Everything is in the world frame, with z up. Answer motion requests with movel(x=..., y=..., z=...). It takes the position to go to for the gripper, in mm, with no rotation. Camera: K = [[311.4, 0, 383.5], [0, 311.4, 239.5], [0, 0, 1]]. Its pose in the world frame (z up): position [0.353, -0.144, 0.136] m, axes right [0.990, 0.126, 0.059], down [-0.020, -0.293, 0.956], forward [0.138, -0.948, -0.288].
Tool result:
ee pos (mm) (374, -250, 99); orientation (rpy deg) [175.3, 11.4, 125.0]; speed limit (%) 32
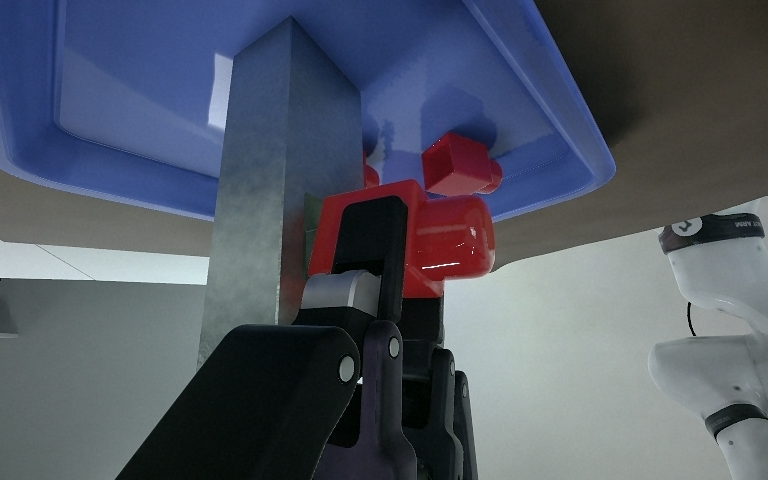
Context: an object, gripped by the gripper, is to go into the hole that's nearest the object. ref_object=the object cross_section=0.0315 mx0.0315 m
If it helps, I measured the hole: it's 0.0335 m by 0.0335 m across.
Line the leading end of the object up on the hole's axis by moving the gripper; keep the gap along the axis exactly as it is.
movel(x=374, y=-249, z=96)
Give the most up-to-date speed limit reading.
32%
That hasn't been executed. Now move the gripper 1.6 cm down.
movel(x=374, y=-250, z=83)
